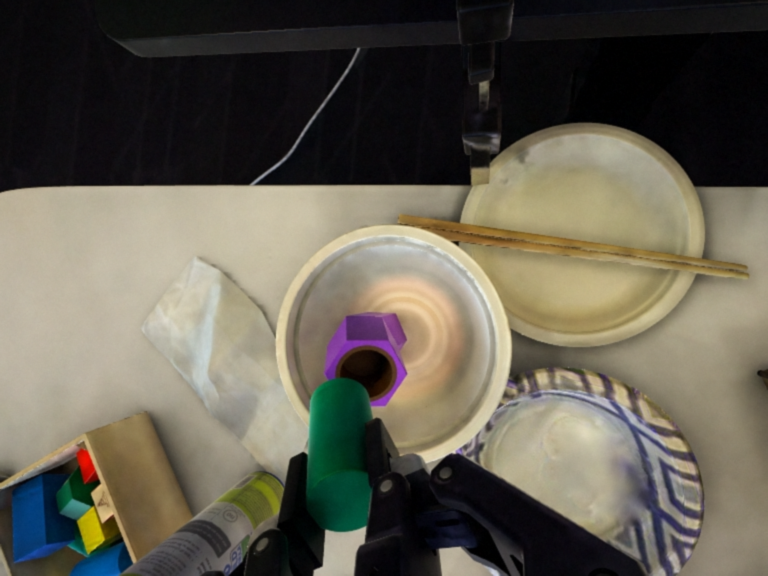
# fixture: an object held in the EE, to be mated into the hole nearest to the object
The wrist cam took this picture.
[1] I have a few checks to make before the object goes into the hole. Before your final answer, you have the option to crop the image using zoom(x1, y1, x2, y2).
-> zoom(210, 310, 440, 540)
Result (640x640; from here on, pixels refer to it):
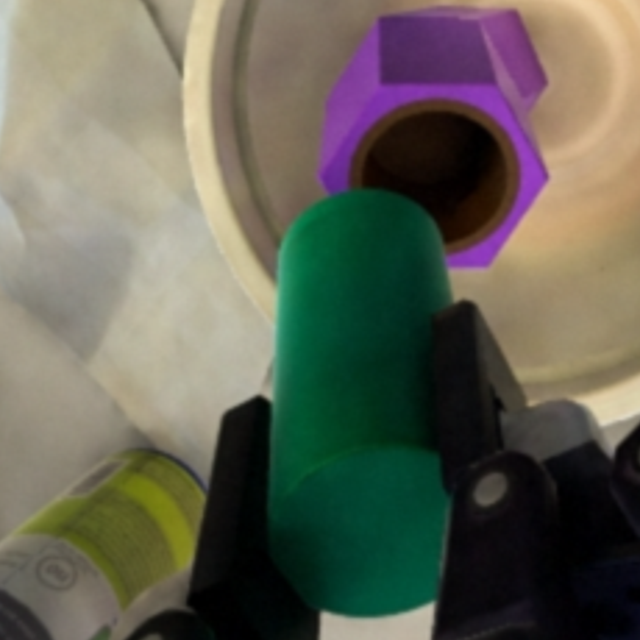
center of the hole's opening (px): (435, 179)
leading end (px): (361, 258)
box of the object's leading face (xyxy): [278, 187, 443, 326]
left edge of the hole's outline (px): (361, 183)
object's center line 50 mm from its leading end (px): (379, 479)
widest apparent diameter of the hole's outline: 147 px
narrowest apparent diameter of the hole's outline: 133 px
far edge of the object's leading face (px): (365, 326)
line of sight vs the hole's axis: 26 degrees
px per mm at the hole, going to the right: 4.9
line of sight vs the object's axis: 36 degrees
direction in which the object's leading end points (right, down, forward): [-0.15, -0.34, 0.93]
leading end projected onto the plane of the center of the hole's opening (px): (363, 182)

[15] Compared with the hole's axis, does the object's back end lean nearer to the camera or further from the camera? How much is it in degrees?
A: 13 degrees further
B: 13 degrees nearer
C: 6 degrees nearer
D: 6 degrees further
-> D

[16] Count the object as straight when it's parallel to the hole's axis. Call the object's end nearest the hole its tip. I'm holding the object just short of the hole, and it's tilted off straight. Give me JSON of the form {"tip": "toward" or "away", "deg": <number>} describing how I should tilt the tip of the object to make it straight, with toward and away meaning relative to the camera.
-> {"tip": "away", "deg": 6}

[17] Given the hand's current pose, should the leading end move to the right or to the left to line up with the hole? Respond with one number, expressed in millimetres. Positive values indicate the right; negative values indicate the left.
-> +14.6

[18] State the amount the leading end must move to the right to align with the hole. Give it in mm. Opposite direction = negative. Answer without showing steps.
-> +14.6
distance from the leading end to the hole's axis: 14.6 mm
